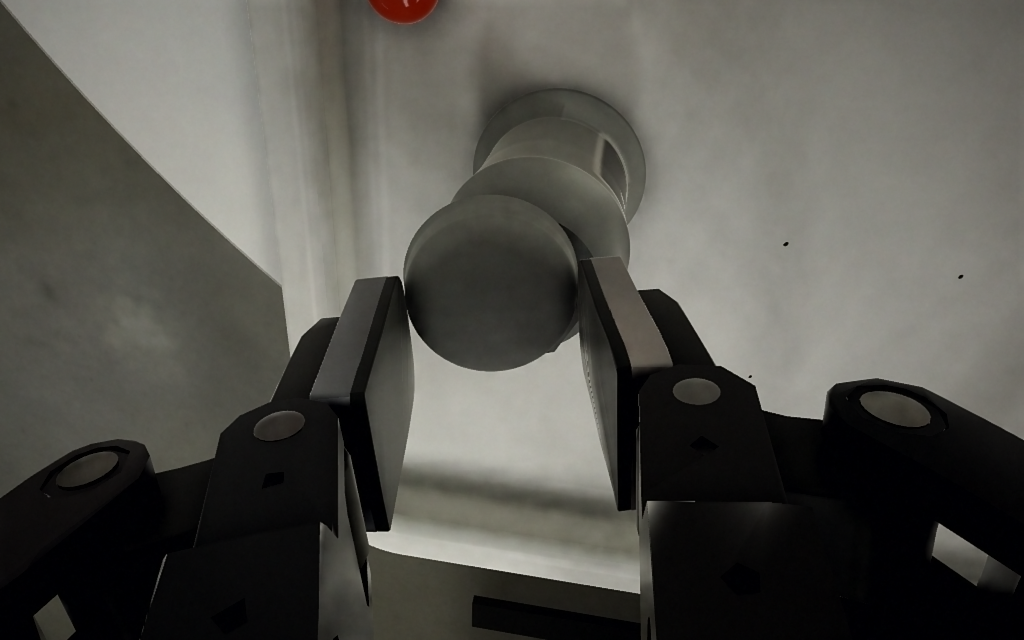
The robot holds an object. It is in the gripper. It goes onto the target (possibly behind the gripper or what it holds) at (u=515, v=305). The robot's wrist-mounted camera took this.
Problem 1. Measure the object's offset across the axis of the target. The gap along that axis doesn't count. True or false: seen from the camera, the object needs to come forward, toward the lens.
False
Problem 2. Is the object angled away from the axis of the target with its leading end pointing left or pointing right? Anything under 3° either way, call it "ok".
left
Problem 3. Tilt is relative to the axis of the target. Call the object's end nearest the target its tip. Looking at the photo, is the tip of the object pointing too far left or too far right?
It's pointing too far left.
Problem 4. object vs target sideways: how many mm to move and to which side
6 mm, right
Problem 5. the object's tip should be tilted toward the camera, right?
yes
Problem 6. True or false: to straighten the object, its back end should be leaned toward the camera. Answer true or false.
false
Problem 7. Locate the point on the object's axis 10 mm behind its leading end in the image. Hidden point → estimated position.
x=491, y=305
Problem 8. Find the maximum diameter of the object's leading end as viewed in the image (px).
174
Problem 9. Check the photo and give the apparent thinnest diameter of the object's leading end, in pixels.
158
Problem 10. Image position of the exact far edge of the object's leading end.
x=467, y=350
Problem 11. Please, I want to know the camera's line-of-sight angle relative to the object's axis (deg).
25
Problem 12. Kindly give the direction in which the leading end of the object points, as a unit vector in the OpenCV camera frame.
[-0.03, -0.47, 0.88]
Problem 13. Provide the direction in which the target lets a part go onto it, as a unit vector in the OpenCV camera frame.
[0.17, -0.52, 0.84]
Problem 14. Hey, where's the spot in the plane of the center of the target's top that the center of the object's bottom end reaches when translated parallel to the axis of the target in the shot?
x=497, y=262
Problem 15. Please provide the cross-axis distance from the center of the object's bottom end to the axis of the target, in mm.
9
